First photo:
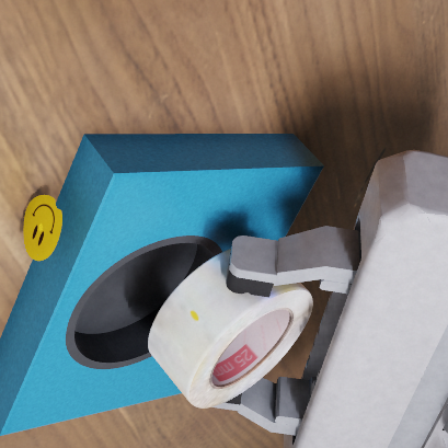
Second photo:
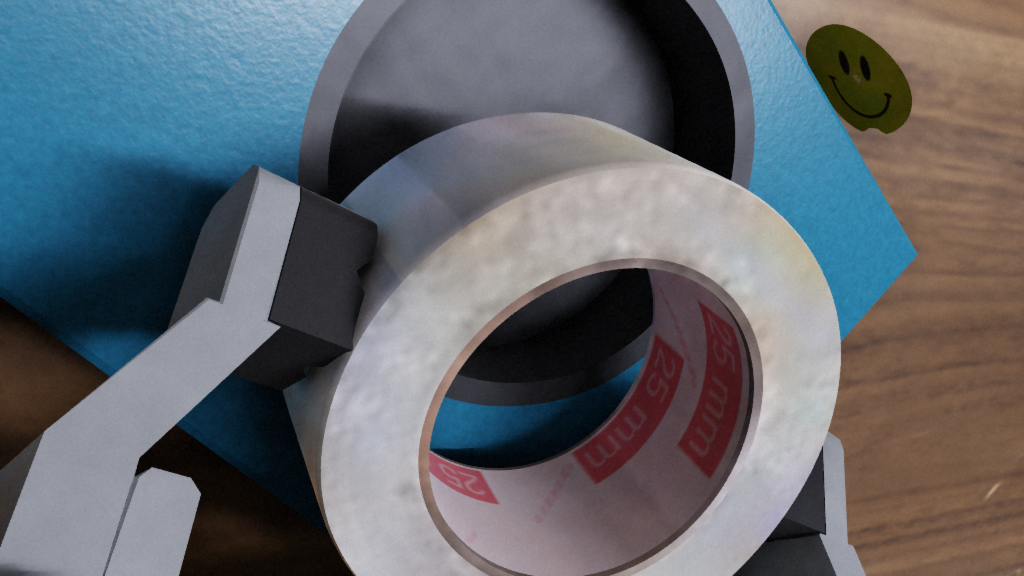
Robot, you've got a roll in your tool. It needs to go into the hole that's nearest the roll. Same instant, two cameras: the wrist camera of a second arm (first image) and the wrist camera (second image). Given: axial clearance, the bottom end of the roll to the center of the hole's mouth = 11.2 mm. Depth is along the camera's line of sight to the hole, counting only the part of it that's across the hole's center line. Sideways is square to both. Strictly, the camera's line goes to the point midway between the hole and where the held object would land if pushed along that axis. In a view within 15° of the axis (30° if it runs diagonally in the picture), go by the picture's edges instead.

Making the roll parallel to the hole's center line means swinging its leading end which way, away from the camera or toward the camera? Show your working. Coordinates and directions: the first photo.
Leading end at (209, 302)
20 mm back along its center line: (238, 335)
If it were straight, that would be at (234, 336)
The difference has a component of 2.2 px away from the camera
At about 1.14 px/mm, that's 2.2 / 1.14 = 1.9 mm
Its tail end leans asin(1.9 / 20) = 5° that way, so its leading end points toward the camera
Final answer: Away
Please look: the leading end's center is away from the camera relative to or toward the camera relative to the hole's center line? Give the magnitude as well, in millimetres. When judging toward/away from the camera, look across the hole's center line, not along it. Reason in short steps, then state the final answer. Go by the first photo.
The first photo: leading end at (209, 302), hole at (147, 305)
The second photo: leading end at (517, 334), hole at (551, 171)
Let g be the gap along the axis, d the offset away from the first photo's camera, and s the offset to the right in the first photo
s ≈ 21.5 mm
In the first photo it looks 14.5 mm out along the axis: 0.85 g + 0.53 d - 0.02 s = 14.5
In the second photo it looks 3.8 mm out along the axis: 0.51 g - 0.81 d + 0.29 s = 3.8
Solving: g = 11.3 mm, d = 10.1 mm
Final answer: Away, 10.1 mm
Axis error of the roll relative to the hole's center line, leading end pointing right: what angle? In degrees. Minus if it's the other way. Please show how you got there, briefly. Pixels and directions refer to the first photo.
Leading end at (209, 302)
20 mm back along its center line: (238, 335)
If it were straight, that would be at (234, 336)
The difference has a component of 3.8 px right
At about 2.44 px/mm, that's 3.8 / 2.44 = 1.6 mm
Its tail end leans asin(1.6 / 20) = 5° that way, so its leading end points left
Final answer: -5
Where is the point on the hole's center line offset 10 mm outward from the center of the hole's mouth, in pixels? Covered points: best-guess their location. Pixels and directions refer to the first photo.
(159, 321)
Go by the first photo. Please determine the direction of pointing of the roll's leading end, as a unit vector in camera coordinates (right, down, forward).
[-0.64, -0.60, 0.48]
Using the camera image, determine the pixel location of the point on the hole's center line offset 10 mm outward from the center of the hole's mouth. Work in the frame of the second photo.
(584, 183)
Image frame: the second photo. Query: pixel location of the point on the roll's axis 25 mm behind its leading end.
(589, 418)
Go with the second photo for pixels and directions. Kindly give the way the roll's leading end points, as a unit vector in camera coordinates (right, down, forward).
[-0.34, -0.36, 0.87]
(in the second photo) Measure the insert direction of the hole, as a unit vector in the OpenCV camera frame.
[-0.44, -0.28, 0.85]
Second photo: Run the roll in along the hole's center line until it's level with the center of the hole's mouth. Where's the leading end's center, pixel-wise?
(485, 311)
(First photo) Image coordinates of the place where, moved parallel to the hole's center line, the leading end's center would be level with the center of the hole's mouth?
(196, 284)
